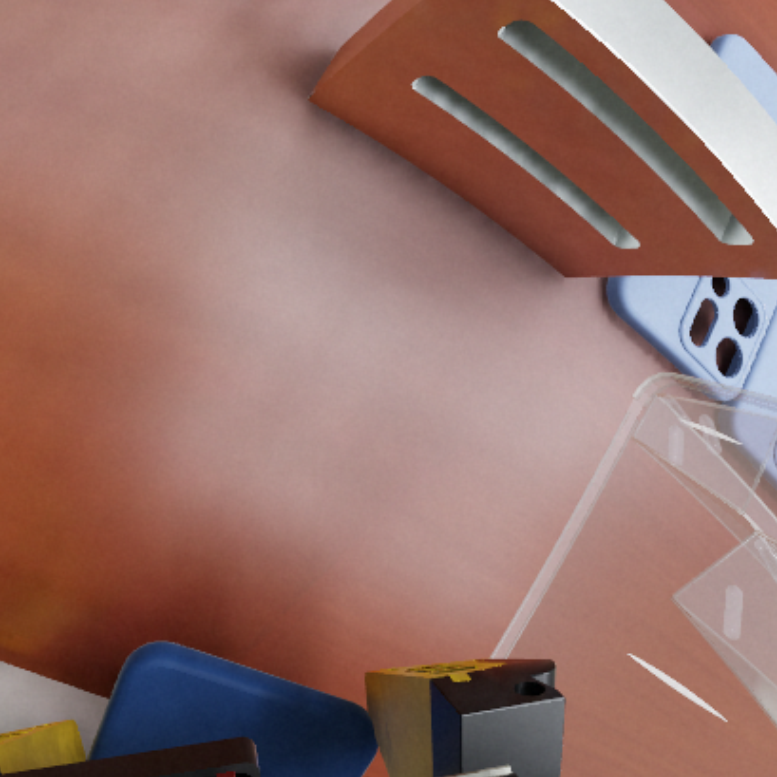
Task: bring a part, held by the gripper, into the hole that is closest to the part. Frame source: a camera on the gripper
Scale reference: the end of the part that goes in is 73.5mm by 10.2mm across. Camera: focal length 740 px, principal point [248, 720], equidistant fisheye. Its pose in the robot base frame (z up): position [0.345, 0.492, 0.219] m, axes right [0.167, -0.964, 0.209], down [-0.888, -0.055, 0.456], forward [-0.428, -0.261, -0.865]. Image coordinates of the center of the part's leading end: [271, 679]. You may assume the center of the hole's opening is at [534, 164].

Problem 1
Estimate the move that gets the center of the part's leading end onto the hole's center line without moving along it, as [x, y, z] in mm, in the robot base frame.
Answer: [0.3, 1.0, -2.9]
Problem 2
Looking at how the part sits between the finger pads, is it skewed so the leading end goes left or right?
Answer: right
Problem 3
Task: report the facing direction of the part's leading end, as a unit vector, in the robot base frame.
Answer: [0.96, -0.21, 0.16]
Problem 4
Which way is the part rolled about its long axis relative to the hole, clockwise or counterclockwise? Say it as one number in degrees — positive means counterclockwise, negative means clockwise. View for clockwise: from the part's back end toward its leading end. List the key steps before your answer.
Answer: Across its leading end, its midline runs from [157, 643] to [373, 713]
Matched to the hole, that would run from [157, 647] to [371, 709]
So it's rolled about 4° counterclockwise
Answer: 4
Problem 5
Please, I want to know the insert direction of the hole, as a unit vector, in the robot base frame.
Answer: [0.96, -0.29, 0.00]
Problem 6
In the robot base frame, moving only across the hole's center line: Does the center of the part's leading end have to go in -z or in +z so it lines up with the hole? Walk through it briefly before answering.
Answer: Move right ≈ -2.1 mm, along [-0.27, -0.88, 0.39]
Move away from the camera ≈ 2.3 mm, along [-0.11, -0.38, -0.92]
z: -2.1 × 0.39 + 2.3 × -0.92 = -2.9 mm
Answer: -z
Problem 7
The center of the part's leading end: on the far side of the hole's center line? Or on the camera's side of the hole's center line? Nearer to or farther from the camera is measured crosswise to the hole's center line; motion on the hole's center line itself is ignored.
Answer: camera's side
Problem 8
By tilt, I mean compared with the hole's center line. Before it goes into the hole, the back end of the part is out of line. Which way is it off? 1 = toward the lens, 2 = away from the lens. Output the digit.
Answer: 2
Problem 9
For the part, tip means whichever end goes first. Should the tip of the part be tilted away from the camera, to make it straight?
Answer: Yes
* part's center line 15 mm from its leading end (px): [247, 724]
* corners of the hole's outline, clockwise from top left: [408, 85], [428, 72], [644, 247], [617, 249]
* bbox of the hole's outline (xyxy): [408, 72, 644, 249]
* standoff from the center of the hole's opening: 154.6 mm
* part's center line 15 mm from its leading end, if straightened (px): [245, 728]
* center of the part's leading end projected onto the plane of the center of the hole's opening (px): [543, 164]
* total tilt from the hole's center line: 10°
